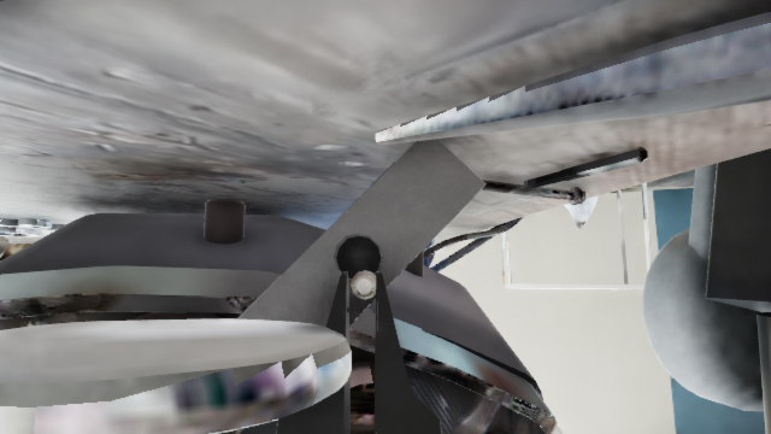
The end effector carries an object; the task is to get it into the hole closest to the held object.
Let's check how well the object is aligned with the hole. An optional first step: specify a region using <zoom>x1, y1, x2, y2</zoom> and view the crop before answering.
<zoom>250, 170, 440, 360</zoom>
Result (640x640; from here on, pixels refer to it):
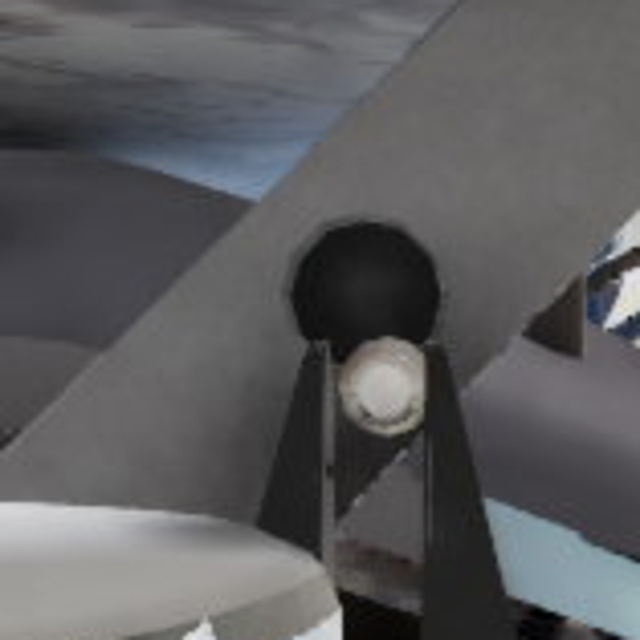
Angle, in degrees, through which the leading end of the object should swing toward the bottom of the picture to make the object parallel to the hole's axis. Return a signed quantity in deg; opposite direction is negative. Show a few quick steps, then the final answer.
Leading end at (388, 385)
10 mm back along its center line: (386, 388)
If it were straight, that would be at (386, 389)
The difference has a component of 1.3 px toward the top of the picture
At about 14.11 px/mm, that's 1.3 / 14.11 = 0.1 mm
Its tail end leans asin(0.1 / 10) = 1° that way, so its leading end points toward the bottom of the picture
Final answer: -1
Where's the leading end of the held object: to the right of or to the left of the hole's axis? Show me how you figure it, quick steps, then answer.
Leading end at (388, 385), hole at (362, 292)
Gap along the axis ≈ 2.4 mm
Pushed straight in, it lands at (389, 384)
Its miss has a component of 26.9 px right
Scale that way ≈ 12.52 px/mm
Offset = 26.9 / 12.52 = 2.1 mm
Final answer: Right
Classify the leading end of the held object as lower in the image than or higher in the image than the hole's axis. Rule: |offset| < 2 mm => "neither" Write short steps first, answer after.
Leading end at (388, 385), hole at (362, 292)
Gap along the axis ≈ 2.4 mm
Pushed straight in, it lands at (389, 384)
Its miss has a component of 91.2 px toward the bottom of the picture
Scale that way ≈ 12.52 px/mm
Offset = 91.2 / 12.52 = 7.3 mm
Final answer: Lower
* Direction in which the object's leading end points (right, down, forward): [-0.03, 0.13, 0.99]
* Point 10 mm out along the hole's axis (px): (358, 289)
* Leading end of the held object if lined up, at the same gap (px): (361, 291)
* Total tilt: 1°
